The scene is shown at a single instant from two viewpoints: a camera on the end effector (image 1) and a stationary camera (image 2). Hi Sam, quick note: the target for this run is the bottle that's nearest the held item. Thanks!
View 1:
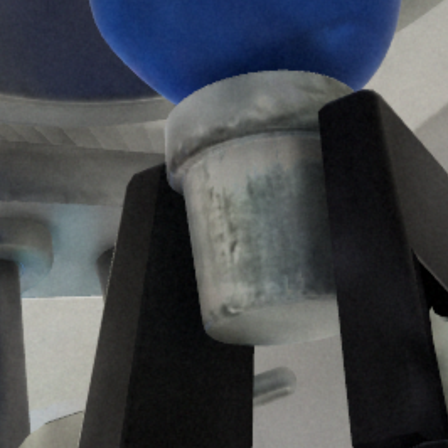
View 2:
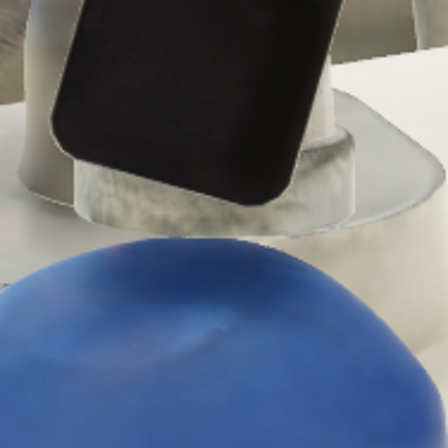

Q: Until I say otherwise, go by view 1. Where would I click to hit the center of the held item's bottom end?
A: (263, 120)
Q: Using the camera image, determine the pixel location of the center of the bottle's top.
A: (283, 102)
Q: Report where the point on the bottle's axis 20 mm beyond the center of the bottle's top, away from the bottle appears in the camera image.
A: (334, 247)
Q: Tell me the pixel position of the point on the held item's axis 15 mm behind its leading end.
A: (279, 237)
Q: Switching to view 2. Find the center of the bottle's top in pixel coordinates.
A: (175, 253)
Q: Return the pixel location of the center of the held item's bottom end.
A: (214, 212)
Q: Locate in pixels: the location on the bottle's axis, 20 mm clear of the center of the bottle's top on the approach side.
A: (165, 43)
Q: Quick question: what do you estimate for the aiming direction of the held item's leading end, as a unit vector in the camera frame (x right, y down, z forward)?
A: [0.00, 0.98, 0.20]
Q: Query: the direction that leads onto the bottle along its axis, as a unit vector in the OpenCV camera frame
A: [0.06, 0.94, 0.35]
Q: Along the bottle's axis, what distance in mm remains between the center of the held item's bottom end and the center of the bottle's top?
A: 3.0 mm
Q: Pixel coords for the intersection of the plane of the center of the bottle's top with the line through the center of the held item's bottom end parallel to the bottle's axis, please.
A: (215, 243)
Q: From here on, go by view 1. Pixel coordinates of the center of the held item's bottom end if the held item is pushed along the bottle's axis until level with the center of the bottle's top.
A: (257, 101)
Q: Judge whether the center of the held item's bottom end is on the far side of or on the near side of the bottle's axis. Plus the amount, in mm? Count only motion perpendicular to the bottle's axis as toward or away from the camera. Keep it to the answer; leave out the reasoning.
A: near side, 2.5 mm
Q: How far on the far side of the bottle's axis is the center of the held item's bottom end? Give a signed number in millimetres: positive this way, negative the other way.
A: -2.5
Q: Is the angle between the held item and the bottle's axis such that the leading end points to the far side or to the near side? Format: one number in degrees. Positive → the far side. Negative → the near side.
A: -1
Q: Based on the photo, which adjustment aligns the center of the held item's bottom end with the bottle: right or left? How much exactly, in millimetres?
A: right, 3.3 mm
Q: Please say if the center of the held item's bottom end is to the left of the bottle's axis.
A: yes
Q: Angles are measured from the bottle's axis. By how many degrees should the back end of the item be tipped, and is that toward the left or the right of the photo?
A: 9°, toward the right.
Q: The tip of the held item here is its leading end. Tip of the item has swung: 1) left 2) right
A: 2
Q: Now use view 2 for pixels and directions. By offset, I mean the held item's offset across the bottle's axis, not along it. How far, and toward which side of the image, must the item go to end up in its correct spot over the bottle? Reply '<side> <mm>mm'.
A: left 3.6mm
